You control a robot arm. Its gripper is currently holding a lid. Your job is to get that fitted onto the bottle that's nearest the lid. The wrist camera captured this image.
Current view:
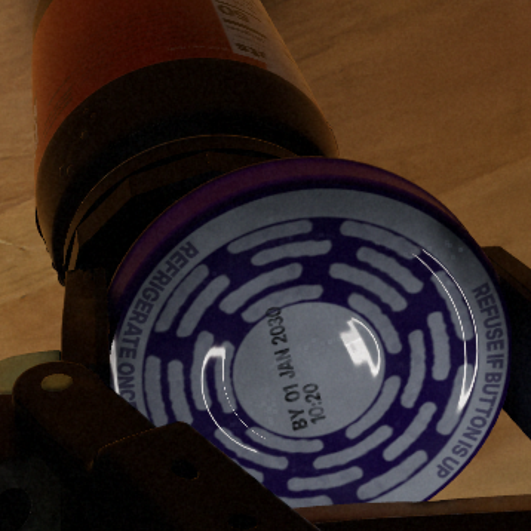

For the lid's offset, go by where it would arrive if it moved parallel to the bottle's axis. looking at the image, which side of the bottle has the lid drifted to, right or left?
right

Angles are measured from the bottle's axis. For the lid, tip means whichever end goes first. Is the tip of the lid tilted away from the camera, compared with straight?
Yes

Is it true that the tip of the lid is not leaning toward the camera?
Yes

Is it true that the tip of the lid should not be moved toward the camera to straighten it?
No

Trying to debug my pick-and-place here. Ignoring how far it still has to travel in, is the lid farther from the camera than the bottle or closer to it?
Closer

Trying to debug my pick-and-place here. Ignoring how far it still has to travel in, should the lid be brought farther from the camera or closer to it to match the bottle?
Farther
